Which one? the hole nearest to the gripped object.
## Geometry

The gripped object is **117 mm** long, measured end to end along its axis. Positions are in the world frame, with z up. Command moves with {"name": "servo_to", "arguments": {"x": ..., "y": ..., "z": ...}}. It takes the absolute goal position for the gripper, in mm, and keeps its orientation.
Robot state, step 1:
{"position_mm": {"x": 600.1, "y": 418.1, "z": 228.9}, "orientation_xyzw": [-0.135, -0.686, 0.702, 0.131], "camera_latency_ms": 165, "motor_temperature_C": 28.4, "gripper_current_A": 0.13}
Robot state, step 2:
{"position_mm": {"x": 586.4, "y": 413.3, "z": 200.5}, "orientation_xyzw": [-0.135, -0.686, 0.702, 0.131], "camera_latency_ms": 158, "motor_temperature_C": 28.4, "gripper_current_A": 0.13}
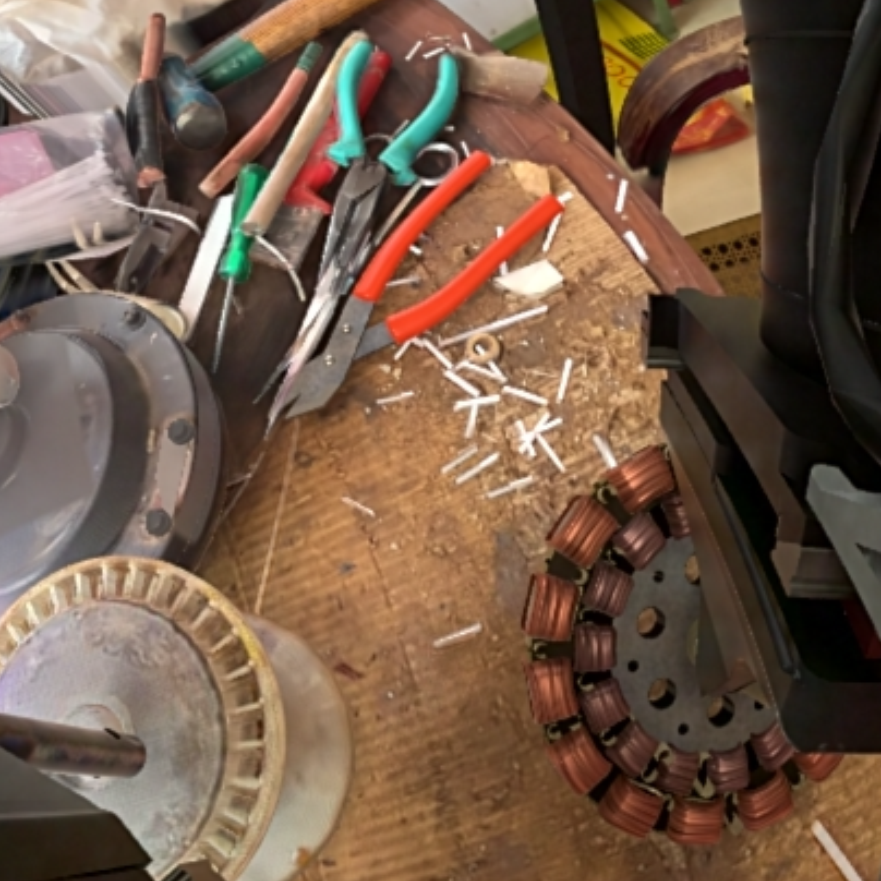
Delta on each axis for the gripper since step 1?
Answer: {"x": -13.7, "y": -4.8, "z": -28.4}
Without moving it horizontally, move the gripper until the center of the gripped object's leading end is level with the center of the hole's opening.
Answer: {"name": "servo_to", "arguments": {"x": 586.4, "y": 413.3, "z": 200.3}}
